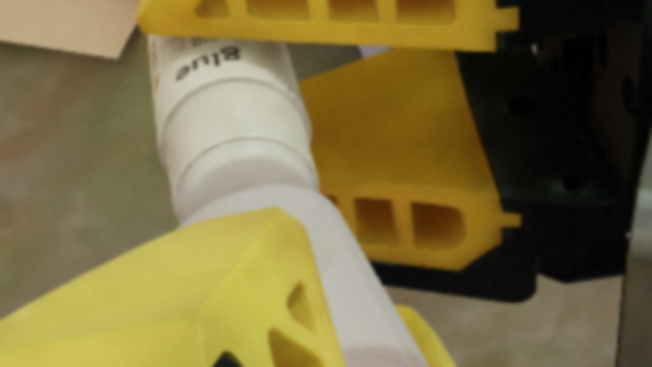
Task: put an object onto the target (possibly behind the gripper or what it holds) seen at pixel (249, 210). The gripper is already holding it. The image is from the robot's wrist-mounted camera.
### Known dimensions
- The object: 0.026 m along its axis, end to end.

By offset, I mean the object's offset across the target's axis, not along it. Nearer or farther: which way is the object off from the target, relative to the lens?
Nearer
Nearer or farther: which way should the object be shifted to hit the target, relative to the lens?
Farther
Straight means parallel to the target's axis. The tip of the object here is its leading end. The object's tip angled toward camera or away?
toward
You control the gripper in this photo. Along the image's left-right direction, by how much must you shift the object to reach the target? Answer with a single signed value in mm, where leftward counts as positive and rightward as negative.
-1 mm
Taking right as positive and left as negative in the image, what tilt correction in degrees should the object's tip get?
11°
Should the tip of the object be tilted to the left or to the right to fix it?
The tip should be tilted to the right.
